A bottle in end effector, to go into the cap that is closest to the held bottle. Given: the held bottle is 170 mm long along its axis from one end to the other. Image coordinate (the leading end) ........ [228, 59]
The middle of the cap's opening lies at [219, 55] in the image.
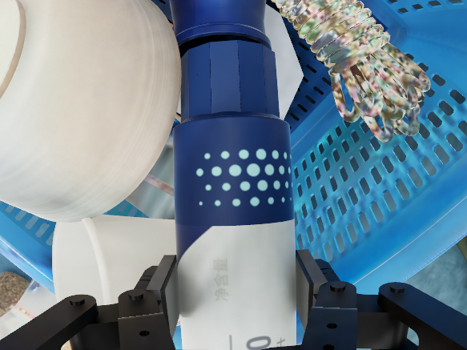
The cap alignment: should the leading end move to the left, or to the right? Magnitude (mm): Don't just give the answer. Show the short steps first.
Leading end at [228, 59], cap at [219, 55]
Gap along the axis ≈ 5.3 mm
Pushed straight in, it lands at [227, 48]
Its miss has a component of 8.2 px to the right
Scale that way ≈ 2.21 px/mm
Offset = 8.2 / 2.21 = 3.7 mm
Answer: 3.7 mm left
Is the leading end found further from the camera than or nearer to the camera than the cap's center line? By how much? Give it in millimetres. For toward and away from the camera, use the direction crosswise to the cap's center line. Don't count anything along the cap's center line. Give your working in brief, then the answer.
Leading end at [228, 59], cap at [219, 55]
Gap along the axis ≈ 5.3 mm
Pushed straight in, it lands at [227, 48]
Its miss has a component of 6.4 px nearer to the camera
Scale that way ≈ 0.88 px/mm
Offset = 6.4 / 0.88 = 7.3 mm
Answer: 7.3 mm nearer
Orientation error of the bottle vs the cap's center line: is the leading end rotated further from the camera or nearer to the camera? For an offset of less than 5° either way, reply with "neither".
neither
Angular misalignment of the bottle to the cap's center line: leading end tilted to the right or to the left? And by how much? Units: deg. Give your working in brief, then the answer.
Leading end at [228, 59]
50 mm back along its center line: [232, 174]
If it were straight, that would be at [233, 173]
The difference has a component of 0.7 px to the left
At about 2.44 px/mm, that's 0.7 / 2.44 = 0.3 mm
Its tail end leans asin(0.3 / 50) = 0° that way
Answer: 0°
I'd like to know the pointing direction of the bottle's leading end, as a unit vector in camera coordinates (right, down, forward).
[-0.04, -0.99, 0.12]
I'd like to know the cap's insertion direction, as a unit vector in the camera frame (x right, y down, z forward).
[-0.04, -0.99, 0.14]
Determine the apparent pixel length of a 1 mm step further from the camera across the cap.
0.8
